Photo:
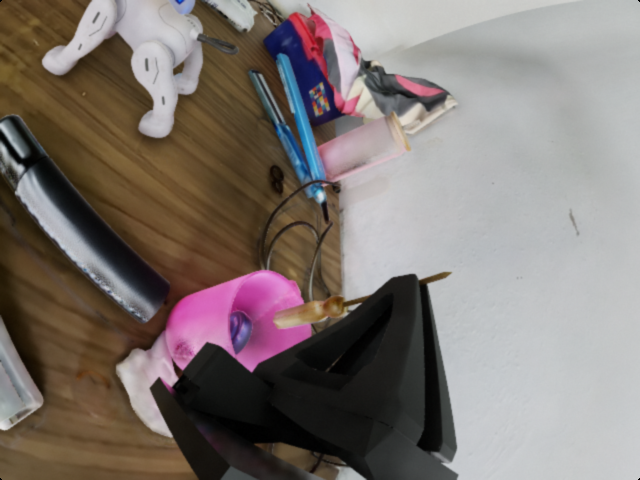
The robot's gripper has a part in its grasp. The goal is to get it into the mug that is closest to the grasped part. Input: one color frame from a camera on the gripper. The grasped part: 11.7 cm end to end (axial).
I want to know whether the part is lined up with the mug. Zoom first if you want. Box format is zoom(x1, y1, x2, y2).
zoom(130, 240, 370, 480)
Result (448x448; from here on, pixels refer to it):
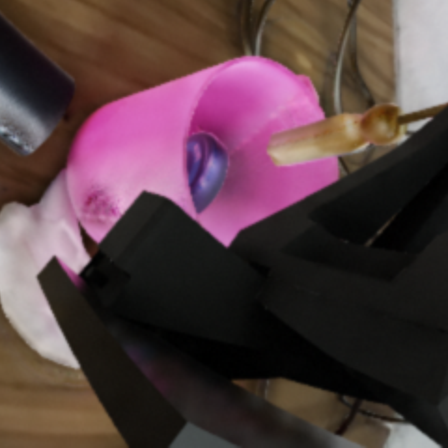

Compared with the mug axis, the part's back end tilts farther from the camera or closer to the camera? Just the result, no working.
Closer

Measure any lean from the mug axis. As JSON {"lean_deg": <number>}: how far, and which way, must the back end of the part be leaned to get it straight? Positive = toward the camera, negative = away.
{"lean_deg": -9.1}

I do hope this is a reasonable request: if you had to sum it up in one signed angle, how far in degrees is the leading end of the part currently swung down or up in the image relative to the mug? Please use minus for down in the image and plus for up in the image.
-2.8°

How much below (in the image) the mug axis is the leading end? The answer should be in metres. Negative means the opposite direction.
-0.0057
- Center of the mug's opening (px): (272, 166)
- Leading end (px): (276, 150)
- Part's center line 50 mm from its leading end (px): (383, 124)
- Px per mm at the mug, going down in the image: 2.7
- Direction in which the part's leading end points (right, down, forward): [-0.73, 0.34, 0.59]
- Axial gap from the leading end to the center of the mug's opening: 0.0031 m
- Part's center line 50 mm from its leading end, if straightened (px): (398, 130)
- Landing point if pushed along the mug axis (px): (270, 151)
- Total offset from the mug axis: 0.0057 m
